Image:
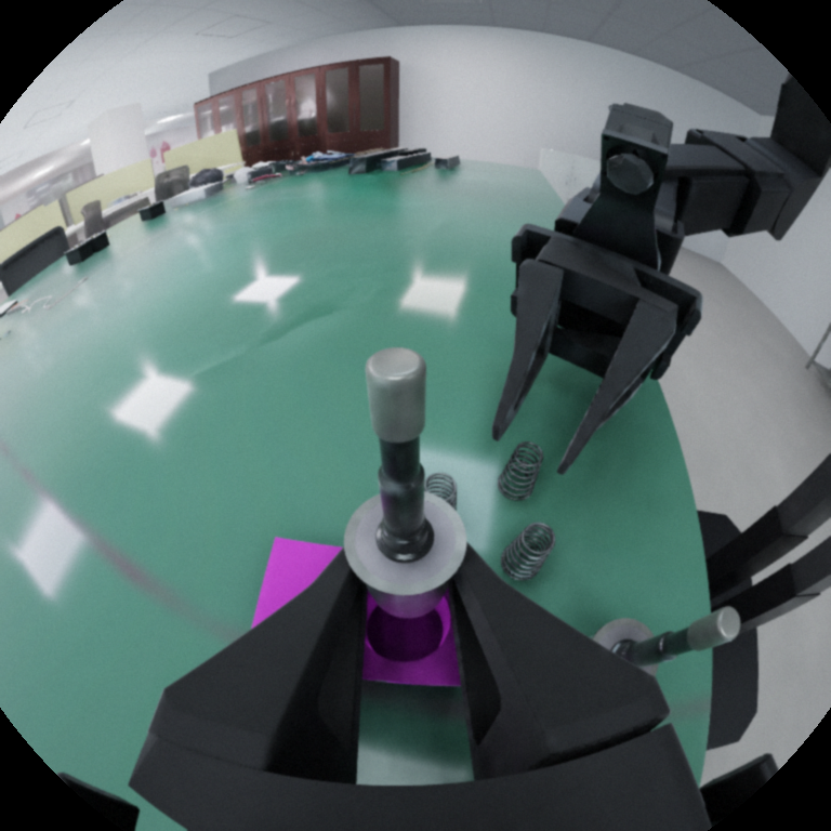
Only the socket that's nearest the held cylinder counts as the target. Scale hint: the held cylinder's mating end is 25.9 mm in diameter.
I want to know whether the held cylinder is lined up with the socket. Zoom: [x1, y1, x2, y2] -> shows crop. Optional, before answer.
[190, 270, 590, 670]
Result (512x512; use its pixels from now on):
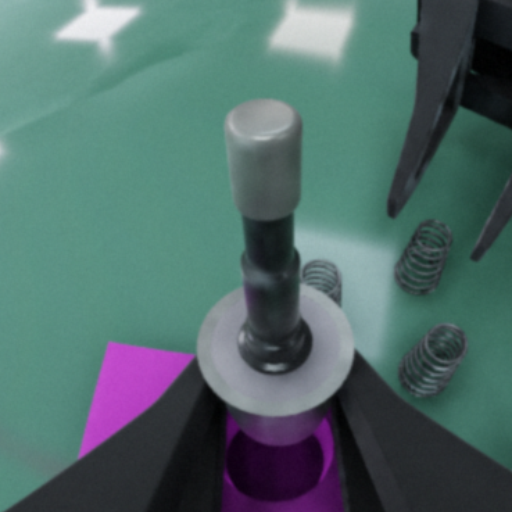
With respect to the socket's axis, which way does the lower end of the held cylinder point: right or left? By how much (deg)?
Right, 1.2°
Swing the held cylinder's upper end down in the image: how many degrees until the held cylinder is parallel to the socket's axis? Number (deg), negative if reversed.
4.7
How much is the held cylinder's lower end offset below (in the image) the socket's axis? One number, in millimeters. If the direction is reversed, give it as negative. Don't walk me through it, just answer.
-11.3
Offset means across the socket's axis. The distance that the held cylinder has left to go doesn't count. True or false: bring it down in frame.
True
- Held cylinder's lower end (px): [279, 401]
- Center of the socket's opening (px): [273, 444]
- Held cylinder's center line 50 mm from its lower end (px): [272, 291]
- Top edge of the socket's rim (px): [274, 390]
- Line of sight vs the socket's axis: 10.6°
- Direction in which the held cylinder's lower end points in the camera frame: [0.01, 0.75, 0.67]
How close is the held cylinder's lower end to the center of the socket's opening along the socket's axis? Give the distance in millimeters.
Hard to tell from nearly end-on: roughly 0 to 6 mm. A side view would help.
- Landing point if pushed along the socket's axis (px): [279, 403]
